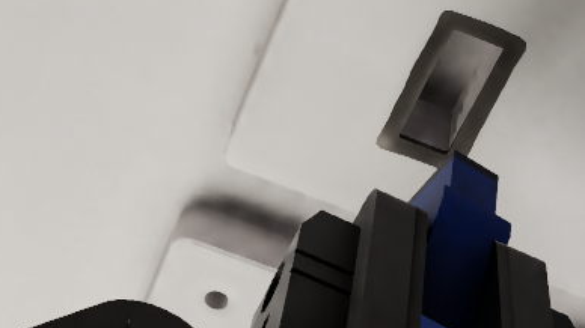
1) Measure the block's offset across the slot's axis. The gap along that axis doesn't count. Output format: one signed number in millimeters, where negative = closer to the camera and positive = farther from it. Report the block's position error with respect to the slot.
5

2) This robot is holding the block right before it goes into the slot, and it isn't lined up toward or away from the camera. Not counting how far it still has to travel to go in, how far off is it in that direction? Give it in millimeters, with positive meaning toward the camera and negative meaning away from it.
-5 mm

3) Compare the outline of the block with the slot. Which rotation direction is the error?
Clockwise

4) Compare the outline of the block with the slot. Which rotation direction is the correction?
Counterclockwise
